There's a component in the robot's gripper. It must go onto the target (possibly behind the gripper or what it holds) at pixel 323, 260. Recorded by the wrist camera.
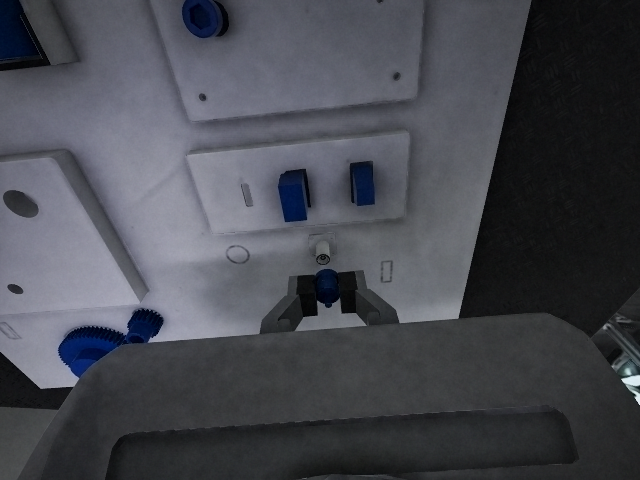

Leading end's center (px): x=326, y=277
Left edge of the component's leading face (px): x=314, y=278
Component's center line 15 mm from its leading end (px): x=327, y=296
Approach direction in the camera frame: [-0.01, -0.57, 0.82]
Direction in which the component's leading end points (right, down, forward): [-0.02, -0.58, 0.81]
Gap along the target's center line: 11.5 mm
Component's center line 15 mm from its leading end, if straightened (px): x=327, y=295
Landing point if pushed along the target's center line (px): x=326, y=265

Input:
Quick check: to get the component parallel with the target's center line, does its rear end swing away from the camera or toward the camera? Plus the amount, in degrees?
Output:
1 degree toward

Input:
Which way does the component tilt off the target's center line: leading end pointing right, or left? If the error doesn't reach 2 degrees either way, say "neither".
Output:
neither

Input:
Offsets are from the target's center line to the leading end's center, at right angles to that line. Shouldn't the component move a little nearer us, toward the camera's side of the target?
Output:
Yes

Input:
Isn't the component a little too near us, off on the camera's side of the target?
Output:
No
